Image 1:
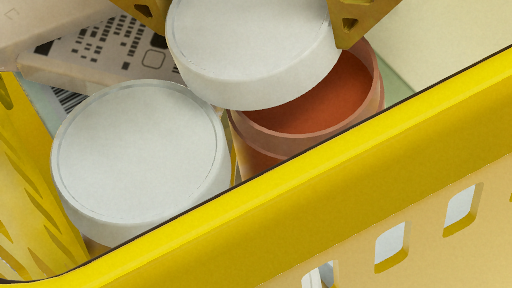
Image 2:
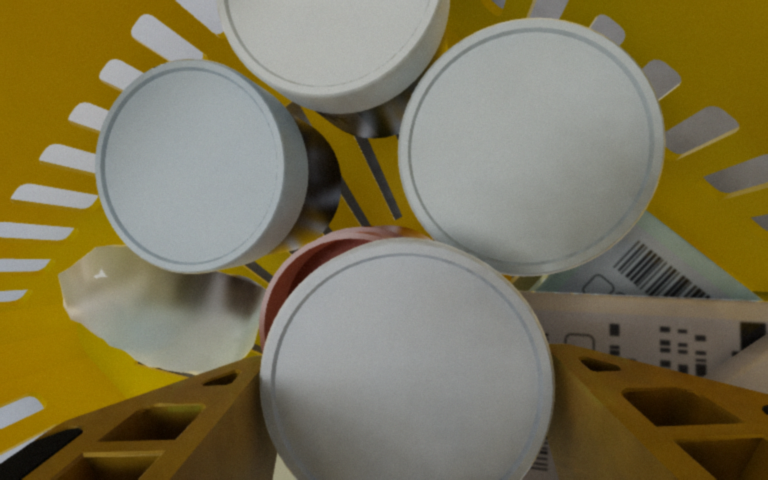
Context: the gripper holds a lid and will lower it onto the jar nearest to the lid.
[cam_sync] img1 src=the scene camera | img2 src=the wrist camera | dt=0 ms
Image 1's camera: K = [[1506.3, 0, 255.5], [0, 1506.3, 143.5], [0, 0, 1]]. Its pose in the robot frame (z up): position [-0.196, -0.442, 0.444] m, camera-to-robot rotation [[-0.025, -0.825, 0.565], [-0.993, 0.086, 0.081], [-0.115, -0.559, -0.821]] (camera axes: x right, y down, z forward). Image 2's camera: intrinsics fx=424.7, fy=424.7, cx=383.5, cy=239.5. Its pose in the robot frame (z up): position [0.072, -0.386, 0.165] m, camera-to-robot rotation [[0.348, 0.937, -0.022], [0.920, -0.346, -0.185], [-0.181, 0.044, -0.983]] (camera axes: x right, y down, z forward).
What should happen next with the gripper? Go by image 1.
Tilt the lid's tail end 7.1° to the right and 3.0° nearer to the camera, pivoting on its leading end. Shift the lid 0.011 m to the right and 0.009 m nearer to the camera. Then guide it straight on.
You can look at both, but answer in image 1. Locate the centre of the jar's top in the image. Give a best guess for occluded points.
[301, 74]
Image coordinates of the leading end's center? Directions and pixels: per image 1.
[261, 41]
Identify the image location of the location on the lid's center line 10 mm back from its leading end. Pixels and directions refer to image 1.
[253, 21]
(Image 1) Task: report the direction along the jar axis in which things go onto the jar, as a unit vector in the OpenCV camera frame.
[0.12, 0.56, 0.82]
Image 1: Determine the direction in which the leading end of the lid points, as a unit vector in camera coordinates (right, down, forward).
[0.24, 0.58, 0.78]
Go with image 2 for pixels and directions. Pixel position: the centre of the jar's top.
[352, 333]
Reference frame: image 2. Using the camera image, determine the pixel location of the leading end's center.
[404, 362]
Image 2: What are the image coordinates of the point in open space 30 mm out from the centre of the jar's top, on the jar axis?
[307, 378]
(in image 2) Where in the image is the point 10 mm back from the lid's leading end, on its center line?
[404, 379]
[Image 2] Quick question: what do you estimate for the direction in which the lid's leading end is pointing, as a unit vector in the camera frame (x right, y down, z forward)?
[0.05, -0.04, 1.00]
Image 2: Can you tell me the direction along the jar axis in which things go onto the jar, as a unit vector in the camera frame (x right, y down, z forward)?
[0.18, -0.04, 0.98]
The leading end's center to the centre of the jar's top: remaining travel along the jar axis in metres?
0.008 m
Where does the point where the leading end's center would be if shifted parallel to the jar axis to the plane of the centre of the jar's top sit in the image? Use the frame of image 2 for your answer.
[409, 351]
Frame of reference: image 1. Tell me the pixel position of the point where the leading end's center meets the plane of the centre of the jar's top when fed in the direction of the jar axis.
[263, 56]
